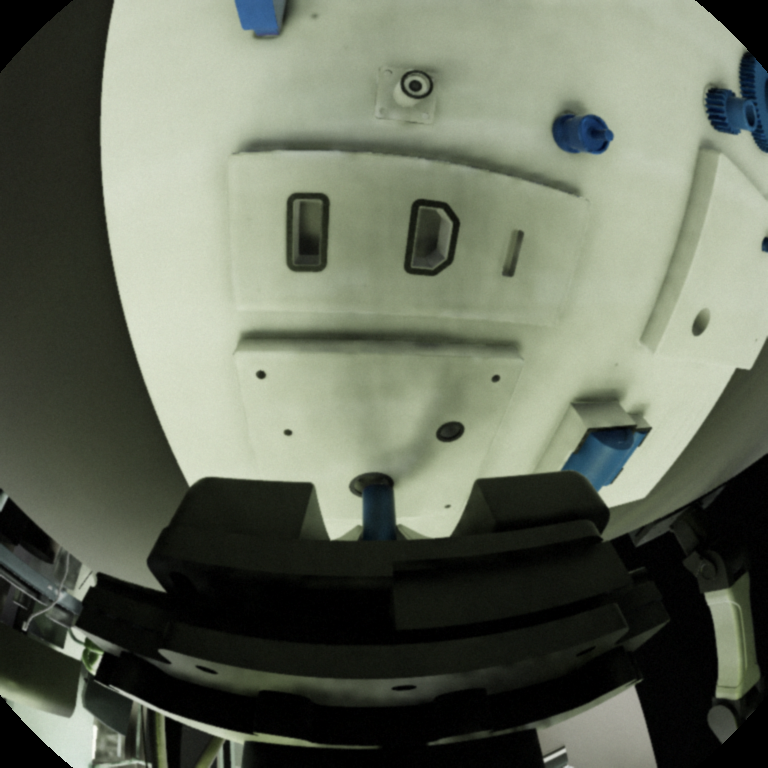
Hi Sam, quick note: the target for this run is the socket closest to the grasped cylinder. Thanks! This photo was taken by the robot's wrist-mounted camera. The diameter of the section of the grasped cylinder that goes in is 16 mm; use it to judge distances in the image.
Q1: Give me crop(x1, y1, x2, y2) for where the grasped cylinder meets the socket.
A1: crop(330, 440, 450, 560)
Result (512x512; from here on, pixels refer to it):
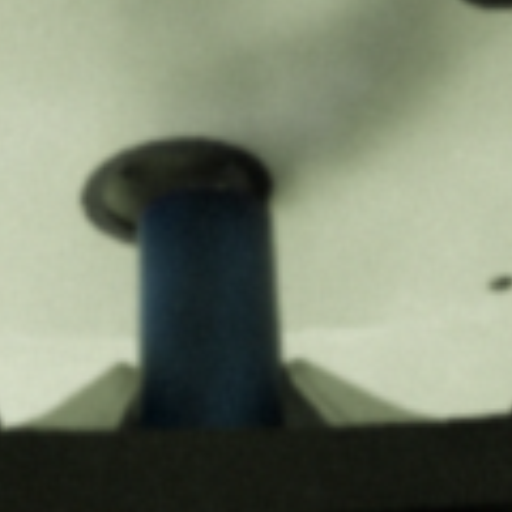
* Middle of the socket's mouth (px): (177, 196)
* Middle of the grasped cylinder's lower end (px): (206, 221)
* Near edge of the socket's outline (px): (172, 152)
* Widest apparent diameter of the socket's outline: 146 px
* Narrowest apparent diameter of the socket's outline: 84 px
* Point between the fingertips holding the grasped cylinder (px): (203, 391)
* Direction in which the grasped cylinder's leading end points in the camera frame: [-0.03, -0.60, 0.80]
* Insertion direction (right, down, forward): [-0.11, -0.60, 0.79]
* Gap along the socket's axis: 1.4 mm
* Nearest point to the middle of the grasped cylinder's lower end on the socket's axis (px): (178, 206)
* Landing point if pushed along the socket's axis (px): (205, 211)
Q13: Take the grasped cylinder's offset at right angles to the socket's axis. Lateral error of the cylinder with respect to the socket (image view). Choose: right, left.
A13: Right
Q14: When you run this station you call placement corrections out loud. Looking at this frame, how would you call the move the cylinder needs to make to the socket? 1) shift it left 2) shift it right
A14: 1
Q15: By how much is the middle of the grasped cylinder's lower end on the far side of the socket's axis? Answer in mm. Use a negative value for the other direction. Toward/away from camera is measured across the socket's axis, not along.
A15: 3.6
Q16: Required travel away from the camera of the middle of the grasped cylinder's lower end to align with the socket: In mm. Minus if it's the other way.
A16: -3.6
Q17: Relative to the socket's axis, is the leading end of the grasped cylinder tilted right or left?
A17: Right
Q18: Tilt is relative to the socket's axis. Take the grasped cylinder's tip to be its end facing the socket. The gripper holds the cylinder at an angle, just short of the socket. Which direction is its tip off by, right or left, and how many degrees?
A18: Right, 4 degrees
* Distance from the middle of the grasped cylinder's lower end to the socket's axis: 4.7 mm
